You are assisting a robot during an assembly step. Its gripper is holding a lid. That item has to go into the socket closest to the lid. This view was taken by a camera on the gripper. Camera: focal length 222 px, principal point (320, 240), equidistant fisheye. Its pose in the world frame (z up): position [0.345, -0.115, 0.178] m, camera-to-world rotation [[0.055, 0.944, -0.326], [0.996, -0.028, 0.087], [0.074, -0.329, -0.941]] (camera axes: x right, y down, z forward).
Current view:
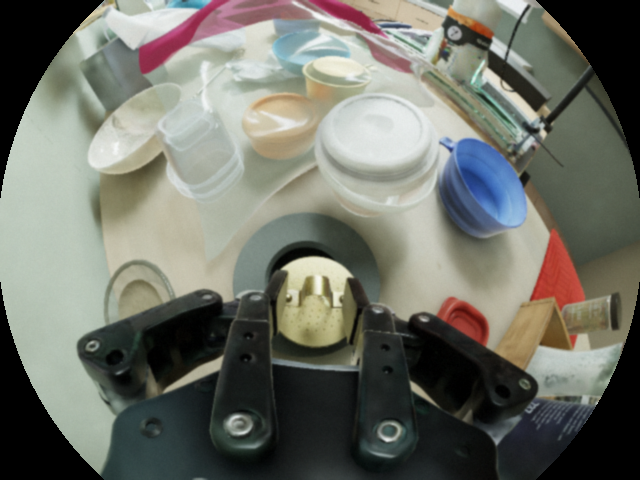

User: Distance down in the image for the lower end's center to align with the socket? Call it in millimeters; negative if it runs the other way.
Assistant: -15
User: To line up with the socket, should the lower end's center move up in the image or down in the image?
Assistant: Up
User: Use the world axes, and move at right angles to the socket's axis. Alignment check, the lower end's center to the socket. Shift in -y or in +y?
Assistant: -y
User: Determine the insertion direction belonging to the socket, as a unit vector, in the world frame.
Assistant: [0.00, 0.00, -1.00]
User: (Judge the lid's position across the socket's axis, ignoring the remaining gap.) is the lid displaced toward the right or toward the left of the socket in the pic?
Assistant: toward the right
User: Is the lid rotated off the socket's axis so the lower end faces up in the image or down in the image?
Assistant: Down
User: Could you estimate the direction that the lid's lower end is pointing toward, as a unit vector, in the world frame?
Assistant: [0.22, -0.03, -0.98]
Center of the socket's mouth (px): (306, 281)
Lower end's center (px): (315, 300)
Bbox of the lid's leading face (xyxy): [267, 258, 360, 347]
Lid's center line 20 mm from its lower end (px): (317, 290)
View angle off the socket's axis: 9°
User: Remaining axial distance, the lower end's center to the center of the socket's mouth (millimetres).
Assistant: Unclear when looking along the axis: probably 14 to 30 mm. A side view would settle it.
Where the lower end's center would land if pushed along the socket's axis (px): (313, 302)
